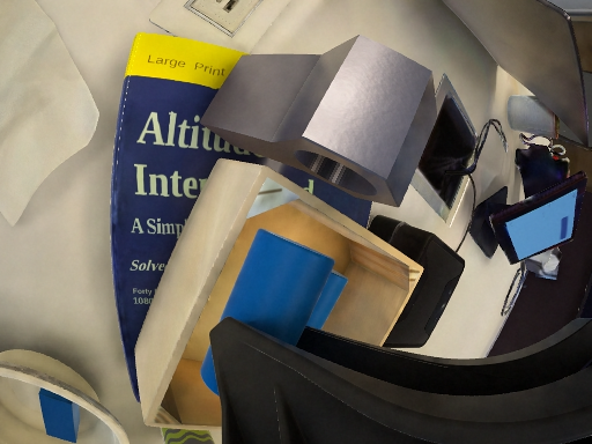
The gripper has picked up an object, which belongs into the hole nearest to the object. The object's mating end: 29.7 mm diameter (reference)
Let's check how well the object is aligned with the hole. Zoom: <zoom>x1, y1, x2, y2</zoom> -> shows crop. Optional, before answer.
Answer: <zoom>210, 90, 470, 350</zoom>
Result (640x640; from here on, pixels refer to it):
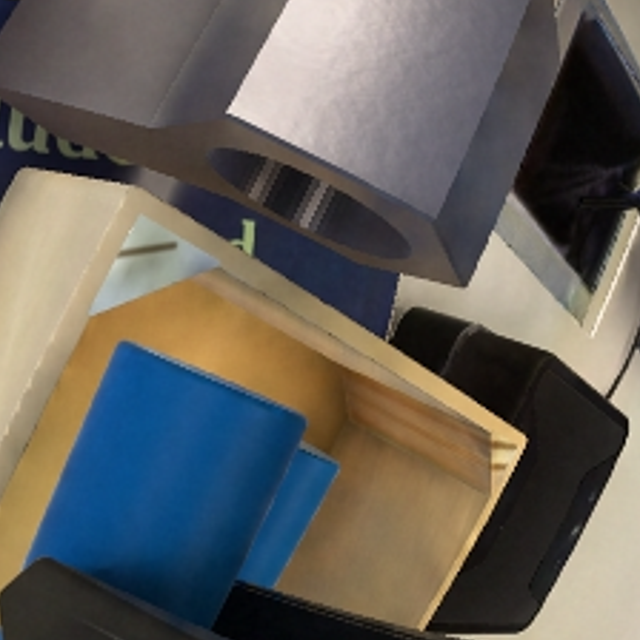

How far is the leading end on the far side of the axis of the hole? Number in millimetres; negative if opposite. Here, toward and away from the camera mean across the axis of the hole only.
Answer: -2.3

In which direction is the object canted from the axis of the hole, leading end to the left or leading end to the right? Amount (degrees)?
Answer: left, 4°

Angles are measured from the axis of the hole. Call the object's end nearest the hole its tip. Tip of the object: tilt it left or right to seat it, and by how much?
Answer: Right by 4°

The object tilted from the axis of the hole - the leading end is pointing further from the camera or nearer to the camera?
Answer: further

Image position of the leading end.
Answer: [215, 377]

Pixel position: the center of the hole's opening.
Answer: [307, 206]

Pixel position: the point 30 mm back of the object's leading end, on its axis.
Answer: [133, 564]

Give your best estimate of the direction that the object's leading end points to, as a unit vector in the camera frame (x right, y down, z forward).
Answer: [0.39, -0.92, 0.04]

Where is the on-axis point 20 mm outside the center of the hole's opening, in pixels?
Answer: [246, 327]

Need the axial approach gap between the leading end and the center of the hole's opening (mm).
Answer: 28.3 mm

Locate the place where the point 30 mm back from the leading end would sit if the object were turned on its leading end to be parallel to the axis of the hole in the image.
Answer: [122, 555]

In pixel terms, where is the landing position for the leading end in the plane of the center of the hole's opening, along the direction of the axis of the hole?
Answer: [305, 201]

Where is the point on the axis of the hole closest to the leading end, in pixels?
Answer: [219, 378]

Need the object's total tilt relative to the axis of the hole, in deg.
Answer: 4°

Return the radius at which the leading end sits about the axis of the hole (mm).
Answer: 2.4 mm
